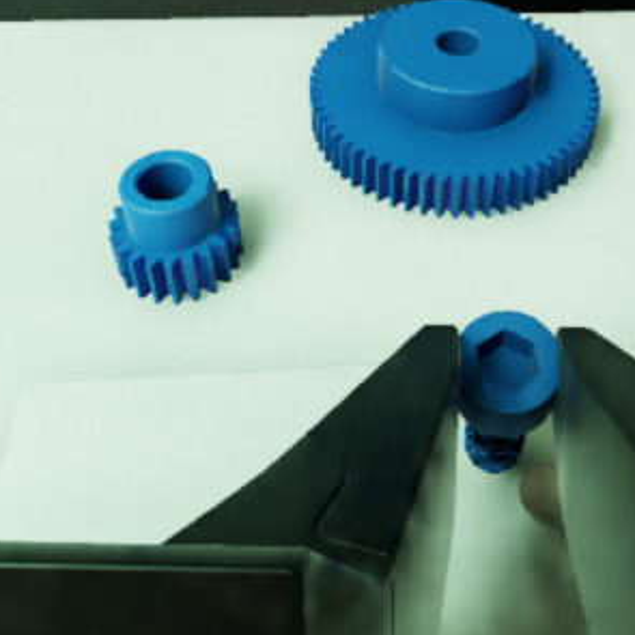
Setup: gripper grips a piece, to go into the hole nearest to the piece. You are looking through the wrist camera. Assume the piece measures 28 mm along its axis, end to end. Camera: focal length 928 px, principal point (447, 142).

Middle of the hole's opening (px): (552, 492)
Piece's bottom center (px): (493, 443)
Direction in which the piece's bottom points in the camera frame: [-0.02, 0.60, 0.80]
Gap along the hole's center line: 4 mm
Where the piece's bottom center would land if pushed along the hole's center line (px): (490, 459)
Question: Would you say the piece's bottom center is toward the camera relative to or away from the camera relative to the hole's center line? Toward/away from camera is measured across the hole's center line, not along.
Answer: Away
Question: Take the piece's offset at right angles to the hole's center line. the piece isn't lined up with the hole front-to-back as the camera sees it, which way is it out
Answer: back, away from the camera
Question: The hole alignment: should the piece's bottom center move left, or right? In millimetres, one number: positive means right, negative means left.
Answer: 9
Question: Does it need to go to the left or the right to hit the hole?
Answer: right
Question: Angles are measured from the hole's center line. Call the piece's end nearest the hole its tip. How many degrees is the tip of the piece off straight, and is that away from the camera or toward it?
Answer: 11°, away from the camera
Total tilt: 11°
